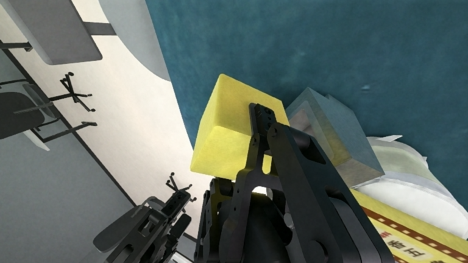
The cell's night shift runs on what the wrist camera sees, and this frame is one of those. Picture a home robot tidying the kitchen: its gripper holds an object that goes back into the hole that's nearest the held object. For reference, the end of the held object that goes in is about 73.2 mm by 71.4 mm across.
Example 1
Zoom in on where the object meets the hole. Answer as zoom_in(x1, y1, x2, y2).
zoom_in(150, 33, 380, 263)
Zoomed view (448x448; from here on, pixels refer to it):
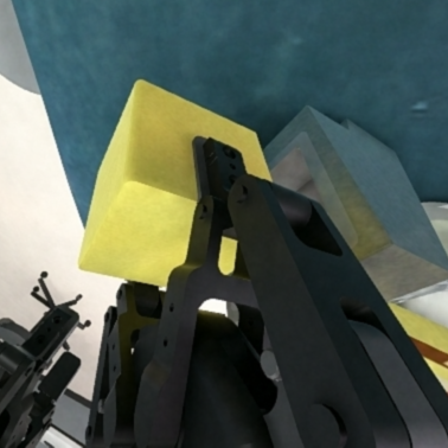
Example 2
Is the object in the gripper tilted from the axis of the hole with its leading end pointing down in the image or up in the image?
Up
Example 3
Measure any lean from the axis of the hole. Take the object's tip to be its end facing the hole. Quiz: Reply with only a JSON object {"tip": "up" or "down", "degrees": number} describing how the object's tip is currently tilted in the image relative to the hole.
{"tip": "up", "degrees": 3}
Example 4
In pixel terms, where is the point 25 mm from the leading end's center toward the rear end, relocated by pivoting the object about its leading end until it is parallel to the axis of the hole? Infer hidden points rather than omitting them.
(191, 197)
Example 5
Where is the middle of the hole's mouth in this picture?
(268, 219)
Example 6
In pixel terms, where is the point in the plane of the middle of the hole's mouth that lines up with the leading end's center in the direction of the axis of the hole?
(272, 232)
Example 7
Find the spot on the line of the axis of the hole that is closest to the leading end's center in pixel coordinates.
(226, 200)
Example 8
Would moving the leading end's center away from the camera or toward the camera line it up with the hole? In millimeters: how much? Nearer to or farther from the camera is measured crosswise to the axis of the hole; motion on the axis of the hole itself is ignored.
8.8 mm away
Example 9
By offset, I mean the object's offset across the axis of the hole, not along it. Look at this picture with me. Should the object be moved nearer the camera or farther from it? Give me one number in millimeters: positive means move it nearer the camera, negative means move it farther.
-8.8 mm
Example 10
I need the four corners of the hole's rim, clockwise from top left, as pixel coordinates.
(228, 210), (297, 145), (340, 236), (238, 295)
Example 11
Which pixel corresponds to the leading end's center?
(228, 213)
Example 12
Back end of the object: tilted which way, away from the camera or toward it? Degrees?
Toward the camera, 4°
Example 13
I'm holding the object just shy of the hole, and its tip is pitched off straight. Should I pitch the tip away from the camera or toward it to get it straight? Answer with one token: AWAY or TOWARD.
TOWARD
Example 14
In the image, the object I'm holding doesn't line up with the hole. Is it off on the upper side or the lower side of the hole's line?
lower
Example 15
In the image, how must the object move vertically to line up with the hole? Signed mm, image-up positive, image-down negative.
+6.5 mm
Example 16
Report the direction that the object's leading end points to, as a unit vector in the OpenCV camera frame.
[0.89, 0.31, 0.34]
